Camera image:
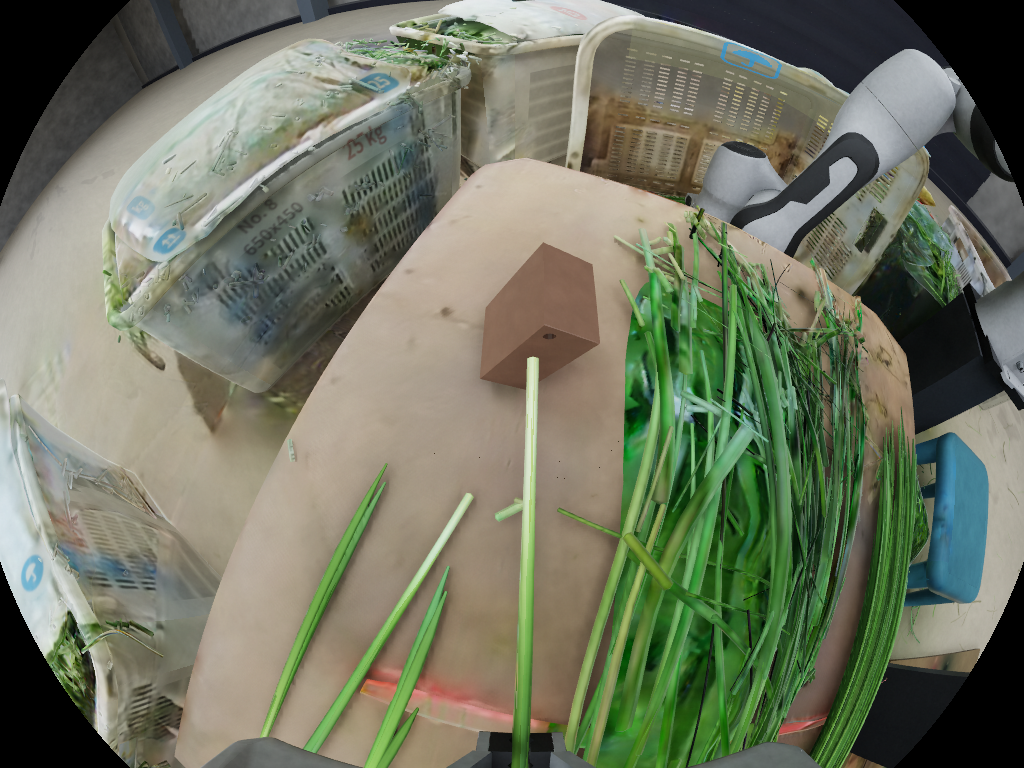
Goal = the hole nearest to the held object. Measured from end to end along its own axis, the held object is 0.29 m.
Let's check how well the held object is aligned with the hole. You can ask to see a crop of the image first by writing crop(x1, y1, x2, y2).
crop(450, 310, 600, 460)
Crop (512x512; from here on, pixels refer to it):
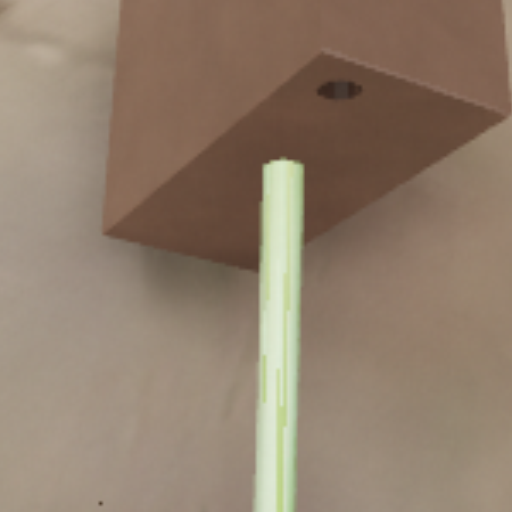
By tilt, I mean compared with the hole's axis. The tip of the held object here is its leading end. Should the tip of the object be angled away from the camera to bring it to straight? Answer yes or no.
yes
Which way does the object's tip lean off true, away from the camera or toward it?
Toward
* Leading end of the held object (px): (283, 159)
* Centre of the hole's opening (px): (339, 90)
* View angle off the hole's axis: 60°
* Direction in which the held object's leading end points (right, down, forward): [0.03, -0.96, 0.27]
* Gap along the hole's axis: 10.0 mm
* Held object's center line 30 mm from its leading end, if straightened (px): (279, 395)
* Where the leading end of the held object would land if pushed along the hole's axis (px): (284, 88)
